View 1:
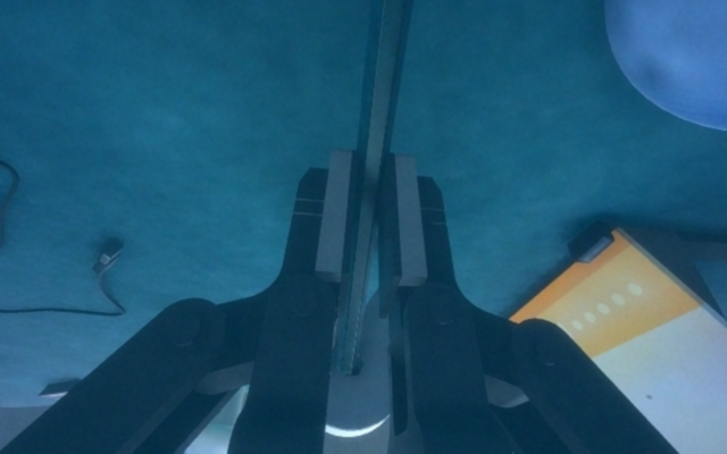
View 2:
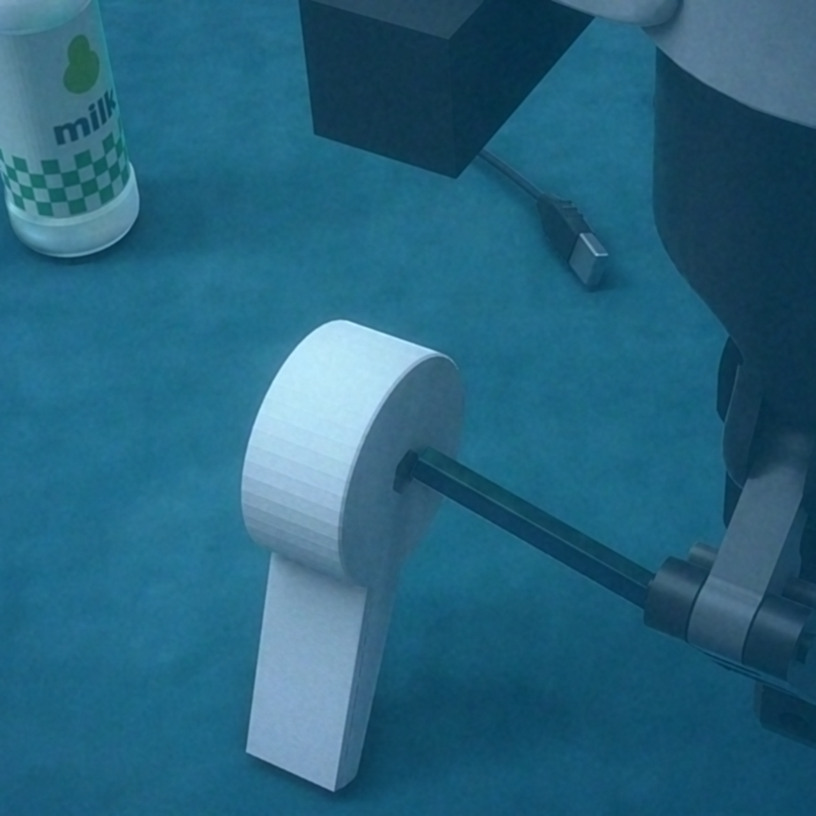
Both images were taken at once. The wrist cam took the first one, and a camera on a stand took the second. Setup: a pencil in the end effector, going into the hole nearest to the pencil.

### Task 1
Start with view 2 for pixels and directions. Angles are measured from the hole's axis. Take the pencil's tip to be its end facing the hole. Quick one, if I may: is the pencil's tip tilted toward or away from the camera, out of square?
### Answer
Toward
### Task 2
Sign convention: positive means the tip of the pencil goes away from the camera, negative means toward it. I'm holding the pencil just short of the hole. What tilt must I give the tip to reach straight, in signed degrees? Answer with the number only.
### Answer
12
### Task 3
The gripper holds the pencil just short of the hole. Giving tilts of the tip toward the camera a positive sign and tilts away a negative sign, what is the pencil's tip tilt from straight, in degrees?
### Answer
+12°
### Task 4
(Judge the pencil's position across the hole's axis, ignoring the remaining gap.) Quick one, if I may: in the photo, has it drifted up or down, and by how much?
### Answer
Up, 3.1 mm
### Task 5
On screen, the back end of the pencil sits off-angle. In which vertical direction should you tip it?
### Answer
Up
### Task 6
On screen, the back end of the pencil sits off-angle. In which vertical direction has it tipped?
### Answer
Down
